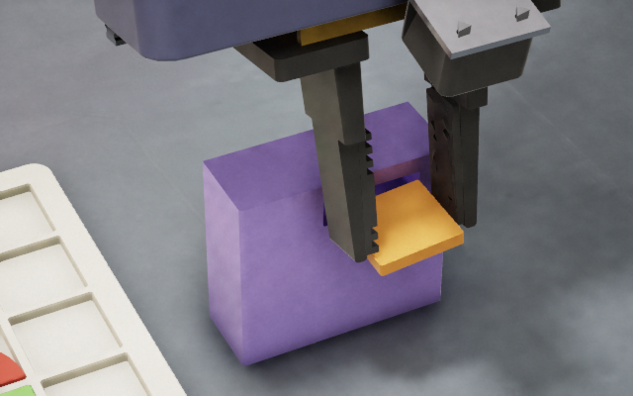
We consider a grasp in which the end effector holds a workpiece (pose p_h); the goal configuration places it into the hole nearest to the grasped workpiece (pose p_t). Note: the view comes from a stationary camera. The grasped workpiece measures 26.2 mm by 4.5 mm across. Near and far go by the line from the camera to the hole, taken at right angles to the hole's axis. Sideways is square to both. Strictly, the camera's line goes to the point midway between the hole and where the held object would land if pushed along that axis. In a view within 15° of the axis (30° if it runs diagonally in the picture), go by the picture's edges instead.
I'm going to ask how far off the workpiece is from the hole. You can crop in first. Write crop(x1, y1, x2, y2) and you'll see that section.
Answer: crop(260, 120, 430, 290)
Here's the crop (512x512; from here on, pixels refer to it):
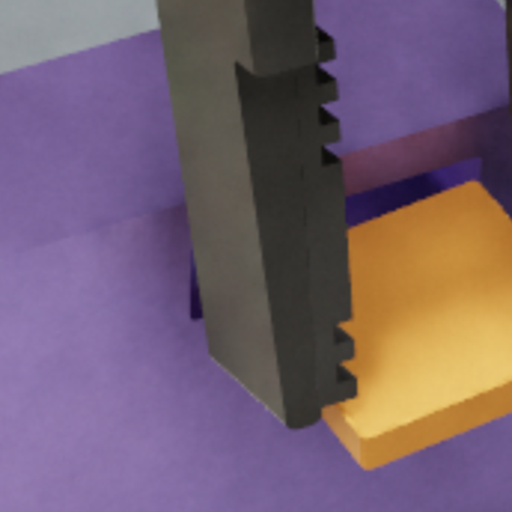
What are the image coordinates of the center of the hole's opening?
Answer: (336, 238)
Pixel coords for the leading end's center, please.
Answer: (355, 242)
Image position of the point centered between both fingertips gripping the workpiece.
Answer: (430, 330)
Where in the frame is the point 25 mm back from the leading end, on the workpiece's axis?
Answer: (484, 397)
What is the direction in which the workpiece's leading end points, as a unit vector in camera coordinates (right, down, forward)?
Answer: [-0.45, -0.57, 0.69]
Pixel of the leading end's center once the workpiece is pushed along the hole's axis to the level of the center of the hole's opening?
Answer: (339, 222)
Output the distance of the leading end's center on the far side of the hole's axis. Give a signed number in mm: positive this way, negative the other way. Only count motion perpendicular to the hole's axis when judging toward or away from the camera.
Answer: -1
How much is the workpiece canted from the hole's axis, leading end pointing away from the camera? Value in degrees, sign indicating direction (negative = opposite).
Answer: -1
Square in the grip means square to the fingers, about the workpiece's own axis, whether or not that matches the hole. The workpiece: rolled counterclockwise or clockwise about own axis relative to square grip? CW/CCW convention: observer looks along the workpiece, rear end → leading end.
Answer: counterclockwise
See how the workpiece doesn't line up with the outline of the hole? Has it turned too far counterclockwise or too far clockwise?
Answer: counterclockwise
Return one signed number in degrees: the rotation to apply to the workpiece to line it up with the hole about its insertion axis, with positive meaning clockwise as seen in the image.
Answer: 5
